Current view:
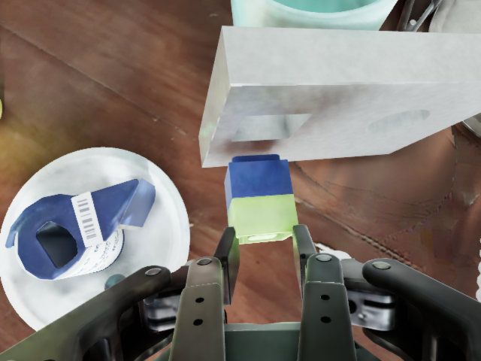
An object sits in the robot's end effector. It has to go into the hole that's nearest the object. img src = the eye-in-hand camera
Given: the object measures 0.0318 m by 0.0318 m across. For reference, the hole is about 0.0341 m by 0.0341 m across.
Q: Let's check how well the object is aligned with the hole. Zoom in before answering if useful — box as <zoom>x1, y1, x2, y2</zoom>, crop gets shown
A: <zoom>160, 40, 370, 250</zoom>
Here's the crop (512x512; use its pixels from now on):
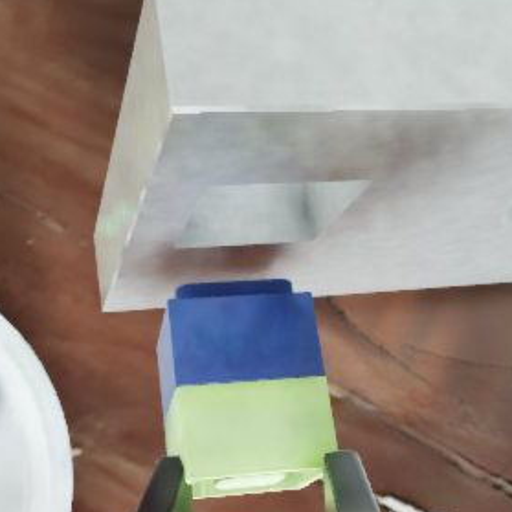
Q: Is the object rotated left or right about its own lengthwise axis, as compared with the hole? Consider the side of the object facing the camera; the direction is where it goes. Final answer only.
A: Left
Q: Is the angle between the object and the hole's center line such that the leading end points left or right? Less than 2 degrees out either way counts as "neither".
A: neither
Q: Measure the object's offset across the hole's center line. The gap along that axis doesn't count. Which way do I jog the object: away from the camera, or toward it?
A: toward
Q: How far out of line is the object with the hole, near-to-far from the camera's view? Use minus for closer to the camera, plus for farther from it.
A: +21 mm
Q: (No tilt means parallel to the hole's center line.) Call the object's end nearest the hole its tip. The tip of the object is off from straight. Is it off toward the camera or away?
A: away
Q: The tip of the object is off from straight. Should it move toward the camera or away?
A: toward
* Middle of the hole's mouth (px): [266, 217]
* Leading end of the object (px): [226, 303]
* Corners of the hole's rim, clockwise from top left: [205, 186], [374, 179], [312, 240], [173, 248]
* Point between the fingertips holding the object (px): [260, 498]
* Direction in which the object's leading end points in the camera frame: [-0.11, -0.94, 0.31]
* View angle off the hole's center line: 70 degrees
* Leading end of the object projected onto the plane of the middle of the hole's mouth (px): [219, 254]
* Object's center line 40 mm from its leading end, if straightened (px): [250, 473]
